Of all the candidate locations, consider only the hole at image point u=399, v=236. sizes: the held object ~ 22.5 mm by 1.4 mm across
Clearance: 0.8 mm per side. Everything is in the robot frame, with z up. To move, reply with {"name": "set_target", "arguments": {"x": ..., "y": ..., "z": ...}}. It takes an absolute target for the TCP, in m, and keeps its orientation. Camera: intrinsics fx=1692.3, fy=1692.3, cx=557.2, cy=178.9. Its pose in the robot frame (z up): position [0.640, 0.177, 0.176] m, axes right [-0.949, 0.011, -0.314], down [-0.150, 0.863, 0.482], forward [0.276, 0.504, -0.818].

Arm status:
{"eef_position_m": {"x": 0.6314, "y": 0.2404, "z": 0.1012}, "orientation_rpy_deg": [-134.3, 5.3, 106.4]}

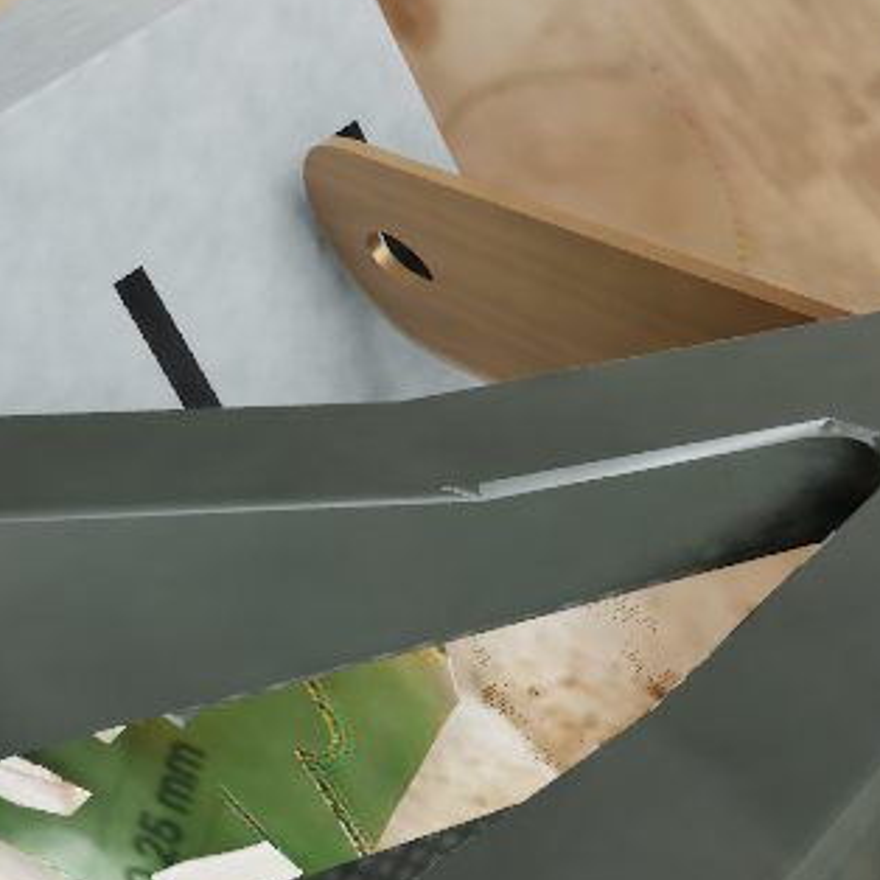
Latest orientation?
[-134.3, 5.3, 106.4]
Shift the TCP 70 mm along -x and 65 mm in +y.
{"name": "set_target", "arguments": {"x": 0.5614, "y": 0.3054, "z": 0.1012}}
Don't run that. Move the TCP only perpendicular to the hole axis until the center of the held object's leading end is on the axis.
{"name": "set_target", "arguments": {"x": 0.6257, "y": 0.2450, "z": 0.0948}}
